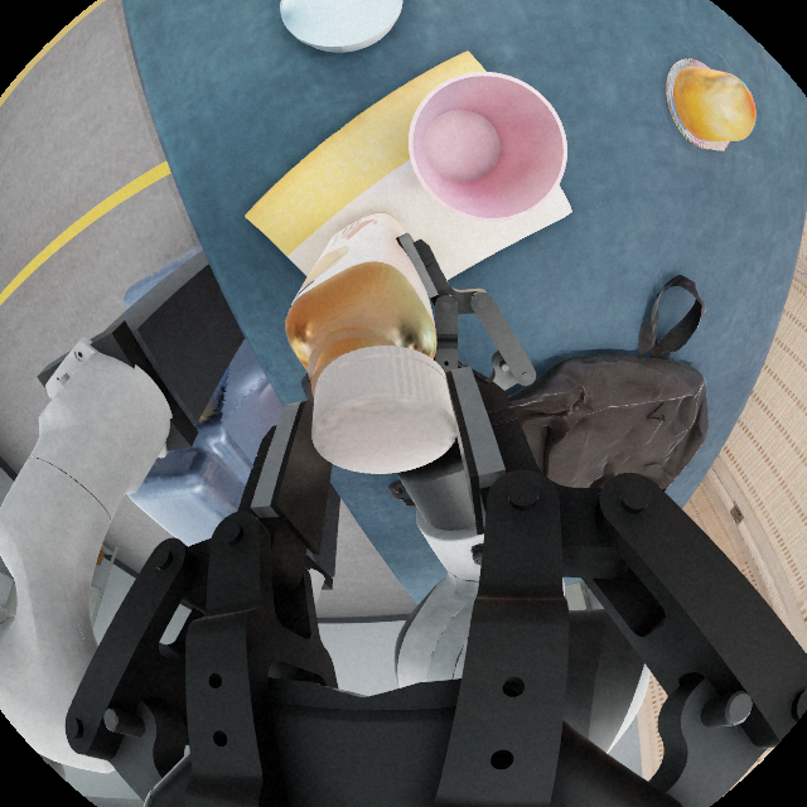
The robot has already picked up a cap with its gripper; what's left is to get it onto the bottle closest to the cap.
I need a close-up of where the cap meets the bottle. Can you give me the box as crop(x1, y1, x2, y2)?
crop(280, 200, 590, 510)
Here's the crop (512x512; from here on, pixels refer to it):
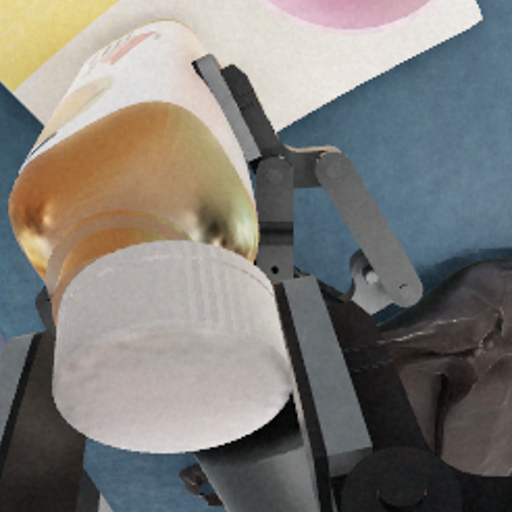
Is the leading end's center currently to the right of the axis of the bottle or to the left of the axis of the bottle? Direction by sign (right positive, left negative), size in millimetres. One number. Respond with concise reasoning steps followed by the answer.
Leading end at (168, 319), bottle at (122, 315)
Gap along the axis ≈ 18.6 mm
Pushed straight on, it lands at (169, 260)
Its miss has a component of 42.7 px right
Scale that way ≈ 4.77 px/mm
Offset = 42.7 / 4.77 = 9.0 mm
=> 9.0
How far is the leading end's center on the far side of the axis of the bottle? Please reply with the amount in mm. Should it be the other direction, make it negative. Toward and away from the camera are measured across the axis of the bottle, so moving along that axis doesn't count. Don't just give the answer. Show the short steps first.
Leading end at (168, 319), bottle at (122, 315)
Gap along the axis ≈ 18.6 mm
Pushed straight on, it lands at (169, 260)
Its miss has a component of 58.4 px to the near side
Scale that way ≈ 3.84 px/mm
Offset = 58.4 / 3.84 = 15.2 mm
=> -15.2
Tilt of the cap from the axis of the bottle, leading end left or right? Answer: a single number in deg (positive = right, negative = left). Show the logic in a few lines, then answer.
Leading end at (168, 319)
10 mm back along its center line: (171, 366)
If it were straight, that would be at (168, 359)
The difference has a component of 4.5 px right
At about 6.07 px/mm, that's 4.5 / 6.07 = 0.7 mm
Its rear end leans asin(0.7 / 10) = 4° that way, so its leading end points left
=> -4
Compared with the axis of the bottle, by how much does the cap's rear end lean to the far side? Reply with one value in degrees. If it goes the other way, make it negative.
11
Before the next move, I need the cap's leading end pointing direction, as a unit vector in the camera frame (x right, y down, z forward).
[-0.09, -0.80, 0.60]
